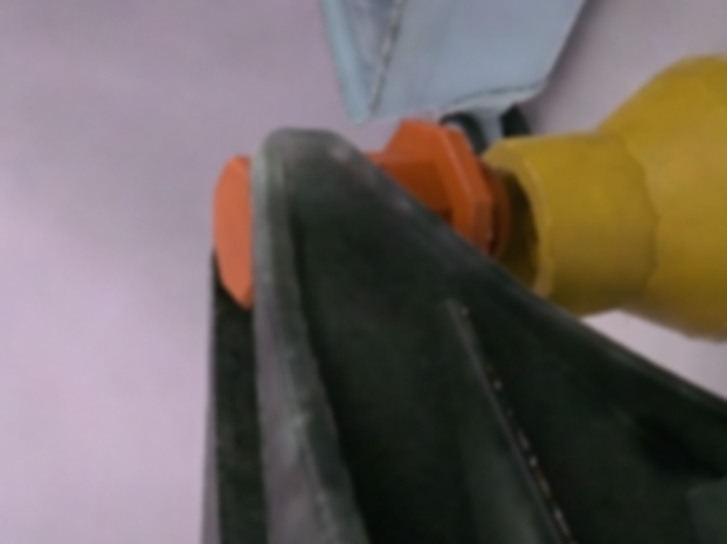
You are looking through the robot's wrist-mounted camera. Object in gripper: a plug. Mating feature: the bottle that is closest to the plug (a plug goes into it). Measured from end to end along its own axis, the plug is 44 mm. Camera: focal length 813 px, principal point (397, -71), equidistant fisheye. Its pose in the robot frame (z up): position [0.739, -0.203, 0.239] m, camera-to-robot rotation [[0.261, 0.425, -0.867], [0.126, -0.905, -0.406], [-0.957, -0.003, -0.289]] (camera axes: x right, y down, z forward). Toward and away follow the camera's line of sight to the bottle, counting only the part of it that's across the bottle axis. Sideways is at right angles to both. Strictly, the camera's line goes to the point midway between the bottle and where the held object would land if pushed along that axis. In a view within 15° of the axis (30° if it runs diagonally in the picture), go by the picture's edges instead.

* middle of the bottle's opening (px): (507, 236)
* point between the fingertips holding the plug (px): (327, 201)
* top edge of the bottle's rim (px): (498, 169)
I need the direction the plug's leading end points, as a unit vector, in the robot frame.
[-0.15, -0.17, -0.97]
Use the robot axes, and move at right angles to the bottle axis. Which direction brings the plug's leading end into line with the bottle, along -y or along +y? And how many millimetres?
-y, 3 mm
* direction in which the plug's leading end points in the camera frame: [0.87, 0.09, 0.48]
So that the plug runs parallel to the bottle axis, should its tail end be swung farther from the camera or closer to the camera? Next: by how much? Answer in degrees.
farther, 13.1°
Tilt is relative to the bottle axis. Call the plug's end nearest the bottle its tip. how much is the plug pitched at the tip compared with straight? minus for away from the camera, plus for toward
-13.1°
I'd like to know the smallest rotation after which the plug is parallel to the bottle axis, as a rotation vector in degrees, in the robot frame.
[10, -9, 0]
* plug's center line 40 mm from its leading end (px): (260, 230)
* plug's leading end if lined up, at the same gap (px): (481, 240)
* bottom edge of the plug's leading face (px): (484, 268)
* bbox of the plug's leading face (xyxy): [445, 154, 512, 268]
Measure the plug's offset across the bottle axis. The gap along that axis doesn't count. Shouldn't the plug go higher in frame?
No
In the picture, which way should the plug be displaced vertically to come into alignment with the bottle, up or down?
Down
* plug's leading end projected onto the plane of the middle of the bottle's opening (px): (503, 208)
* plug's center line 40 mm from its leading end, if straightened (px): (248, 232)
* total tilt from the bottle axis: 13.1°
